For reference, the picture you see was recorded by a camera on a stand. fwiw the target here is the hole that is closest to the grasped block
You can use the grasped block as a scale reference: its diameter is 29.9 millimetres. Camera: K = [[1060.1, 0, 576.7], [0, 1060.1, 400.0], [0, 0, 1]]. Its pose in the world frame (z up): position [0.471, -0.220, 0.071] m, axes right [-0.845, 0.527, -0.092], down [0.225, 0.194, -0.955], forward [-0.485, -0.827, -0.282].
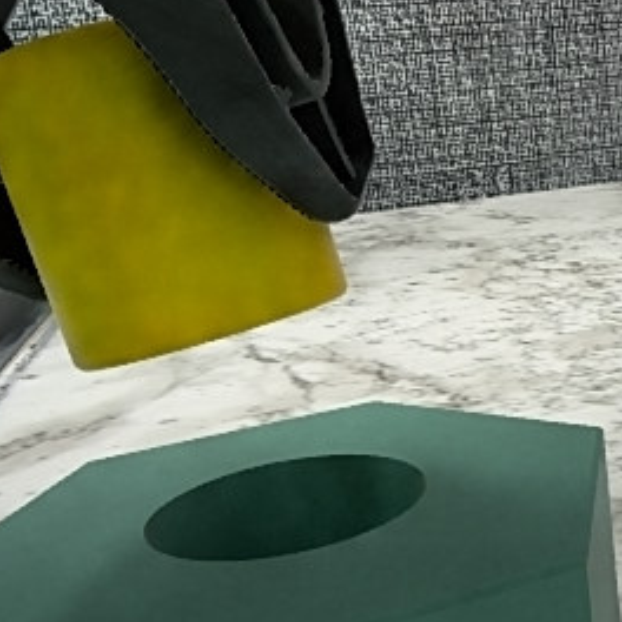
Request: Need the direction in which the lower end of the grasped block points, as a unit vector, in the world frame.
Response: [-0.11, 0.15, -0.98]
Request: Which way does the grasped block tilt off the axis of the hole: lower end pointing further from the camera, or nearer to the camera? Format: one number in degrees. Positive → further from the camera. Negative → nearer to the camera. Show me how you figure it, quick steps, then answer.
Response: If it were straight, the grasped block would be seen about 80° from end-on
It's seen about 87° from end-on
Its top leans 87 - 80 = 7° further from the camera, so its lower end points nearer to the camera
So: -7
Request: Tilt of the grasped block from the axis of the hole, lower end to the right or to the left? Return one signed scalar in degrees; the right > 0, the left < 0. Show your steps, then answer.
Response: Lower end at (218, 331)
30 mm back along its center line: (123, 57)
If it were straight, that would be at (163, 46)
The difference has a component of 43.5 px to the left
At about 10.28 px/mm, that's 43.5 / 10.28 = 4.2 mm
Its top leans asin(4.2 / 30) = 8° that way, so its lower end points to the right
So: 8
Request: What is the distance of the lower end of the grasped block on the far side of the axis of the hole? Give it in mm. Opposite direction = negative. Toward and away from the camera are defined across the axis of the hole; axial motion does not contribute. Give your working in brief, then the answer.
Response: Lower end at (218, 331), hole at (288, 501)
Gap along the axis ≈ 20.1 mm
Pushed straight in, it lands at (251, 500)
Its miss has a component of 7.9 px further from the camera
Scale that way ≈ 2.88 px/mm
Offset = 7.9 / 2.88 = 2.7 mm
So: 2.7
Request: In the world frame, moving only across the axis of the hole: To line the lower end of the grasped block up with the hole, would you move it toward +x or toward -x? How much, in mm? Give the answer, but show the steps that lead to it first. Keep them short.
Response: Move to the right ≈ 4.1 mm, along [-0.97, 0.22, 0.00]
Move further from the camera ≈ -2.7 mm, along [-0.22, -0.97, 0.00]
x: 4.1 × -0.97 + -2.7 × -0.22 = -3.4 mm
So: -x, 3.4 mm
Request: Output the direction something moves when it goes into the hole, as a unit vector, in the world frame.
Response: [0.00, 0.00, -1.00]
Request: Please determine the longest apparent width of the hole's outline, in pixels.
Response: 288 px
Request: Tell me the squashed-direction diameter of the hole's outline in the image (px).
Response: 93 px
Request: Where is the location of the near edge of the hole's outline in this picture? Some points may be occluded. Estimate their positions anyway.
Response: (301, 552)
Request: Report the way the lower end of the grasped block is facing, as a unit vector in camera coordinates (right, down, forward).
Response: [0.26, 0.94, 0.21]
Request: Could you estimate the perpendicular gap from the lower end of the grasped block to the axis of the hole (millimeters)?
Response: 4.9 mm
